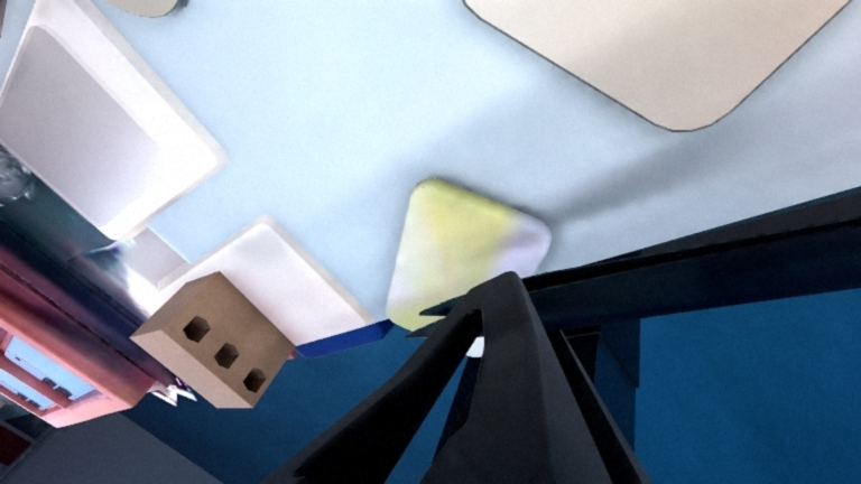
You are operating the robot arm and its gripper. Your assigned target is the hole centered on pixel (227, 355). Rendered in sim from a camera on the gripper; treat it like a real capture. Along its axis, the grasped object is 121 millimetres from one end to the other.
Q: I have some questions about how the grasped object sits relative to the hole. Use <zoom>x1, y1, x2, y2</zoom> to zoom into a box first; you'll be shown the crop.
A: <zoom>60, 14, 530, 484</zoom>
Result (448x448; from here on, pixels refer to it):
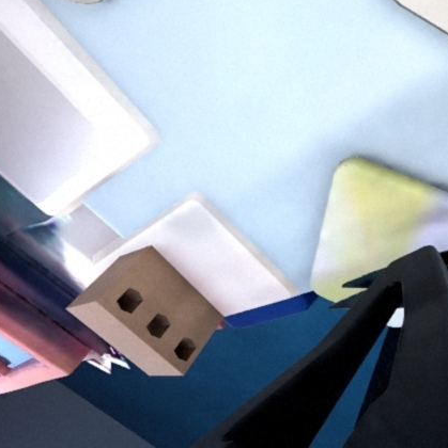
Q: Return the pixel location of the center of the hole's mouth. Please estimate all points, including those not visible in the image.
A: (158,325)
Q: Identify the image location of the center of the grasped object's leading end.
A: (336,296)
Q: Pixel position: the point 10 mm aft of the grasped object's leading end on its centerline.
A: (355,293)
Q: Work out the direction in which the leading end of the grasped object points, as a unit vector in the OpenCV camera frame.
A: [-0.64, 0.24, 0.73]
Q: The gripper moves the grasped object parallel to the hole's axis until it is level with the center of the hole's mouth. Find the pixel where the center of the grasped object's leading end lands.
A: (127,326)
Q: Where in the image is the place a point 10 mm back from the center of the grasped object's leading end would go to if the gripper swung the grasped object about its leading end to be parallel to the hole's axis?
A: (359,293)
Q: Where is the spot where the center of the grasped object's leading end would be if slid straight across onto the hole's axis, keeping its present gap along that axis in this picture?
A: (367,297)
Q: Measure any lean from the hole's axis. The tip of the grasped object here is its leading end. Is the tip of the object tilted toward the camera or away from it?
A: away
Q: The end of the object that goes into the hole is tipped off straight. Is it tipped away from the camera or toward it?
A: away
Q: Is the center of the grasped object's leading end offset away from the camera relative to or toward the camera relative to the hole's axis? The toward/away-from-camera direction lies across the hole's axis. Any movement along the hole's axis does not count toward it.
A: Toward
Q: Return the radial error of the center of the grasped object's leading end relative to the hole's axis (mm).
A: 17.6 mm
